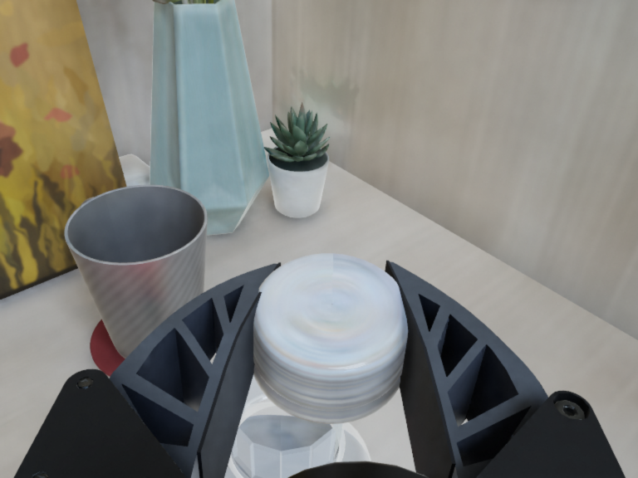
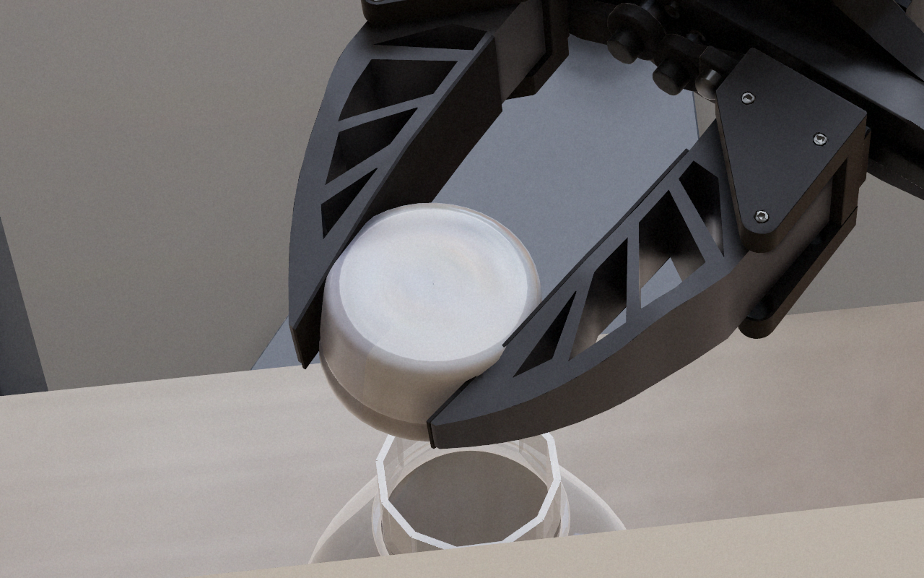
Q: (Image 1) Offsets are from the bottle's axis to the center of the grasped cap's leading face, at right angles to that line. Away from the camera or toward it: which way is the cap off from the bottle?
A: toward
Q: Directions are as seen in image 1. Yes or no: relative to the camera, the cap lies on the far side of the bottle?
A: No
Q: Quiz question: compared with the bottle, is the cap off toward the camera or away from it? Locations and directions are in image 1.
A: Toward it
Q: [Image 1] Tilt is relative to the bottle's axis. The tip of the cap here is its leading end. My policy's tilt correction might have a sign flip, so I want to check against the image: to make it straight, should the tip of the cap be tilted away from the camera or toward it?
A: The tip should be tilted toward the camera.
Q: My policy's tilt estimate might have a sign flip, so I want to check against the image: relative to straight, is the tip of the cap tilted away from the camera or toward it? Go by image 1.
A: The tip is tilted away from the camera.
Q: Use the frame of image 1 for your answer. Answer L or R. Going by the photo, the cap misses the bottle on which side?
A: R
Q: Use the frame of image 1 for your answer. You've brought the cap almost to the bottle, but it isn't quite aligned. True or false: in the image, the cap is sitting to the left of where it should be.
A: False
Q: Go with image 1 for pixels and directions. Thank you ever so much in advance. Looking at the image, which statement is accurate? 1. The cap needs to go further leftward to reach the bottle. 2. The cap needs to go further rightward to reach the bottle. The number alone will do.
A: 1
